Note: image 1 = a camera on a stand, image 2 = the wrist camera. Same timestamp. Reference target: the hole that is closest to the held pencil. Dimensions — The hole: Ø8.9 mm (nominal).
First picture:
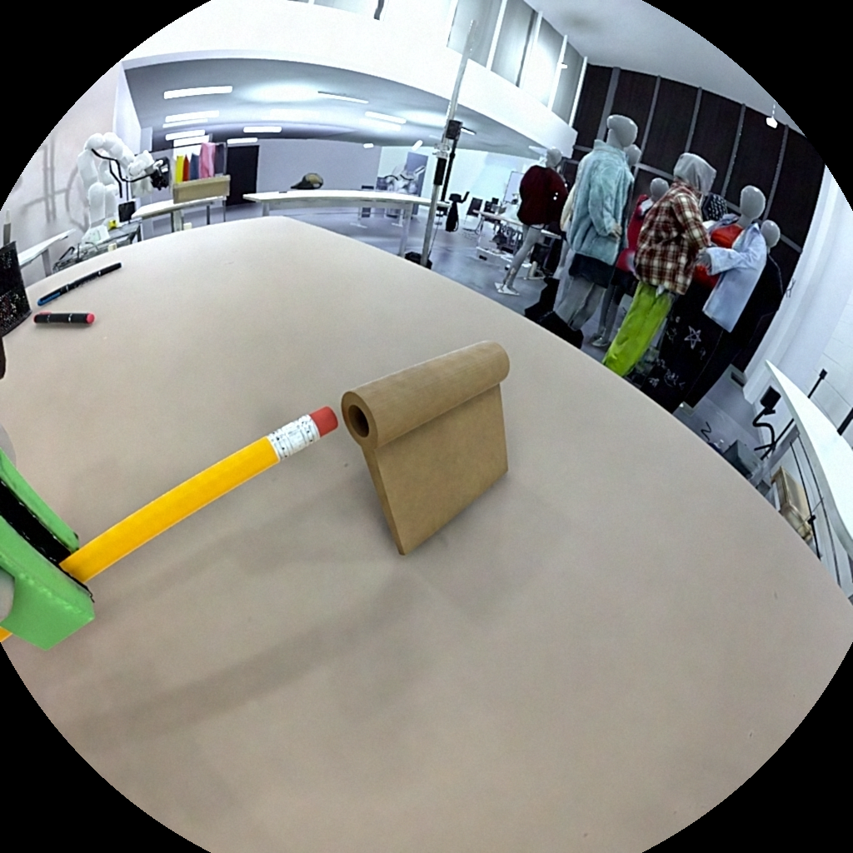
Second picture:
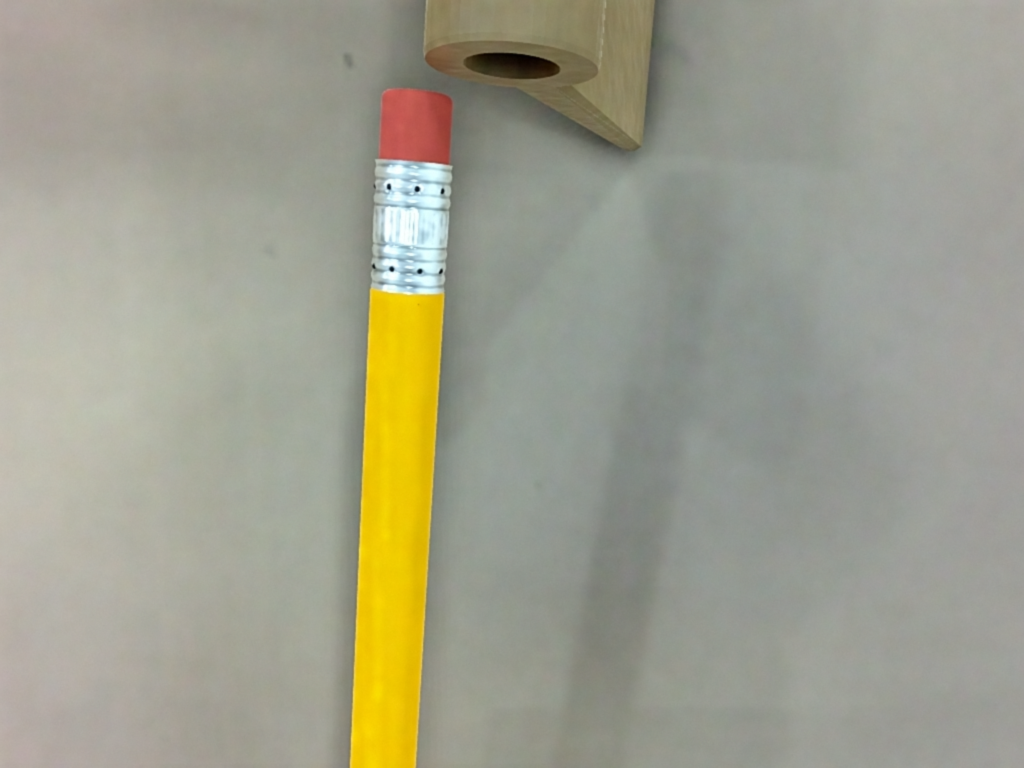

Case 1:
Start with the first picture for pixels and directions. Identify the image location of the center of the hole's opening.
(358, 421)
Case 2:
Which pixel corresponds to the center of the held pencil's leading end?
(332, 416)
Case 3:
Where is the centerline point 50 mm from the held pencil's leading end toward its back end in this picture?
(165, 512)
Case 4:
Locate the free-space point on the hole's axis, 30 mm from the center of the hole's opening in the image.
(247, 474)
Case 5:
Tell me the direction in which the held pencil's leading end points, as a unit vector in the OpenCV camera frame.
[0.71, -0.45, 0.54]
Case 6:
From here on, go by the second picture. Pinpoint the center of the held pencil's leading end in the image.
(417, 93)
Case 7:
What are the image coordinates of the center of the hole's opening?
(511, 66)
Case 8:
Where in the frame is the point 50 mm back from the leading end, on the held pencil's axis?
(392, 585)
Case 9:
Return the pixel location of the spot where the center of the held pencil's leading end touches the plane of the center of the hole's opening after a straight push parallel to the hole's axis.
(419, 65)
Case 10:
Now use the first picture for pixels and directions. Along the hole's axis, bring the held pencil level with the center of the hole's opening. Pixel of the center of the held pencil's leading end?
(340, 413)
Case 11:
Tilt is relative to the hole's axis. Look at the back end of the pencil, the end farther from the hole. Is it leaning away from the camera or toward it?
Away
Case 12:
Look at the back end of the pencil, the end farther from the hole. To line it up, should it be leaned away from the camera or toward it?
Toward it
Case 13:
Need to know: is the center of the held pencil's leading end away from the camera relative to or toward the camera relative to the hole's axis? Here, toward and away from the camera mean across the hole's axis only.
Away
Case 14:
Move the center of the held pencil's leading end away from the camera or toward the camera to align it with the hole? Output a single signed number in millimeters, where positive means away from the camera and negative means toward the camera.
-8.0
